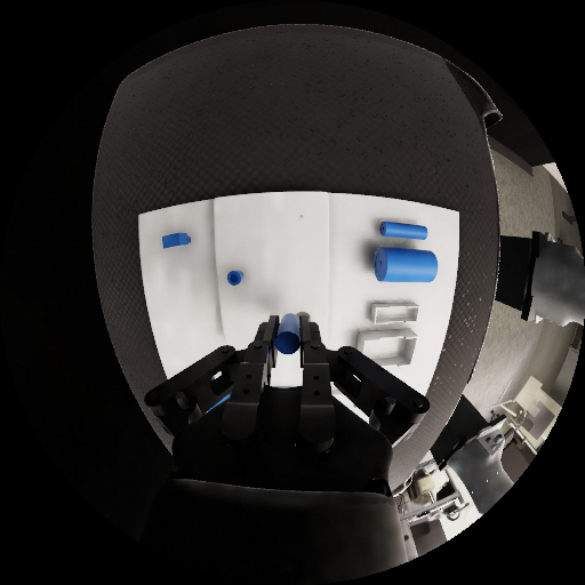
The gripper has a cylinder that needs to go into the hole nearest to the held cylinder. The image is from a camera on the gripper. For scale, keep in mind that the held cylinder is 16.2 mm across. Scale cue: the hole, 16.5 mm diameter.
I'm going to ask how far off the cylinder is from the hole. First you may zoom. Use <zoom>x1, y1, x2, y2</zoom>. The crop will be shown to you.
<zoom>220, 280, 340, 400</zoom>
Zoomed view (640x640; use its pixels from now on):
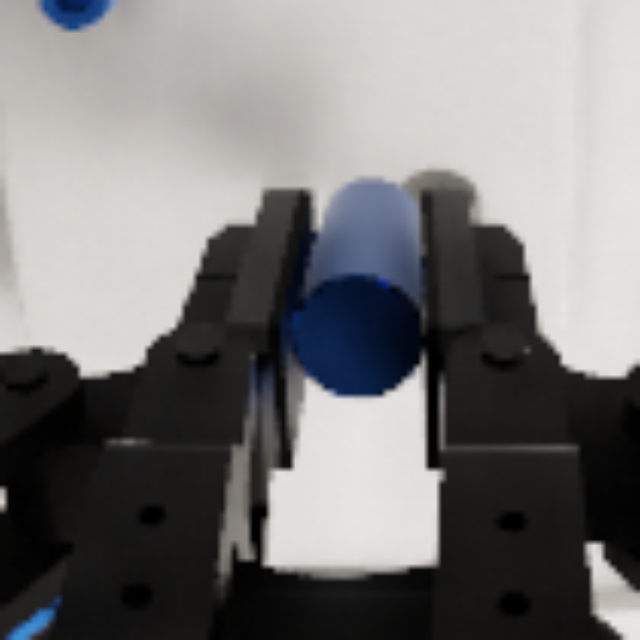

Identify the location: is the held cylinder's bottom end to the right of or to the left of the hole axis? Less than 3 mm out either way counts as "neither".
left

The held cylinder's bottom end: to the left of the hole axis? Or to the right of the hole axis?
left

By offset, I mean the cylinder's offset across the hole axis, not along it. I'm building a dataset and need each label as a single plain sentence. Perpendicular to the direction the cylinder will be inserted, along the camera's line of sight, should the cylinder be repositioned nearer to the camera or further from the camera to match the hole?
It should be repositioned further from the camera.

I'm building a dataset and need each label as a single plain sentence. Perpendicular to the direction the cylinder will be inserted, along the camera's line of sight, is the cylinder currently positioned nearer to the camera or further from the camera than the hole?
It is positioned nearer to the camera.

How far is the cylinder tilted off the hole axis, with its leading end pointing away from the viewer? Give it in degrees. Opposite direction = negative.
6

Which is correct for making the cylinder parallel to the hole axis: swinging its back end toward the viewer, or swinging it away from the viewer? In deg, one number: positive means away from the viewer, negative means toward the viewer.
6

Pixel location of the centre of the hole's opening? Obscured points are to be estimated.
(435, 212)

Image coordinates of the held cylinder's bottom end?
(371, 225)

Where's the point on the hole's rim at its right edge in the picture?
(482, 213)

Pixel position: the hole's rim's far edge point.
(434, 255)

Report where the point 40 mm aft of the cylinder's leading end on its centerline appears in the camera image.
(361, 312)

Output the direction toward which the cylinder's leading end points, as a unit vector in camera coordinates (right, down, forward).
[0.02, -0.14, 0.99]

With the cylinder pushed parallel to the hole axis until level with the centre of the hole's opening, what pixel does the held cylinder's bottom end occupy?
(375, 186)

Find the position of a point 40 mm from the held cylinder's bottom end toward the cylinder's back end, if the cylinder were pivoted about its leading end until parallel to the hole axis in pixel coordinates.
(360, 344)

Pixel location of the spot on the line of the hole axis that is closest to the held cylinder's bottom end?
(437, 253)
